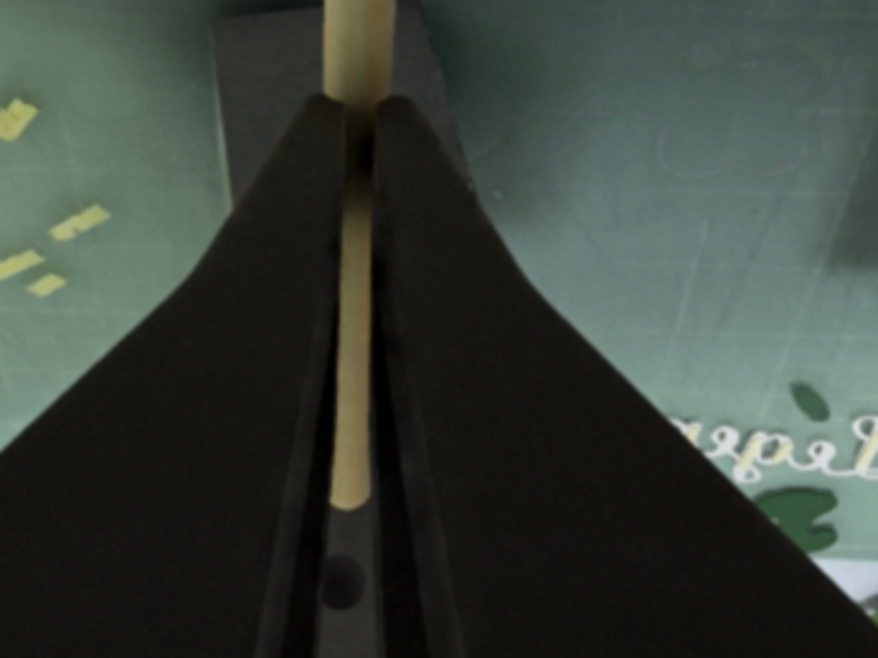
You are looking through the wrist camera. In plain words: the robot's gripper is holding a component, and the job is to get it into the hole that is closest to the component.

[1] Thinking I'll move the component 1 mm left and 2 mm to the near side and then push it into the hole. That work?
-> Yes. It's already straight, so go ahead.
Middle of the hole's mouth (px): (340, 582)
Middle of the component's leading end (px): (346, 486)
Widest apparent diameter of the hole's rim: 57 px
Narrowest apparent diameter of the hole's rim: 52 px
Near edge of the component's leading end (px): (346, 511)
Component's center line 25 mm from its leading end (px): (350, 365)
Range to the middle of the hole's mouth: 18.4 cm
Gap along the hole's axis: 20 mm
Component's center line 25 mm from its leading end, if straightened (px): (349, 366)
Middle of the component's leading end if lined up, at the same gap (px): (341, 504)
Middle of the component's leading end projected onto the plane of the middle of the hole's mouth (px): (345, 565)
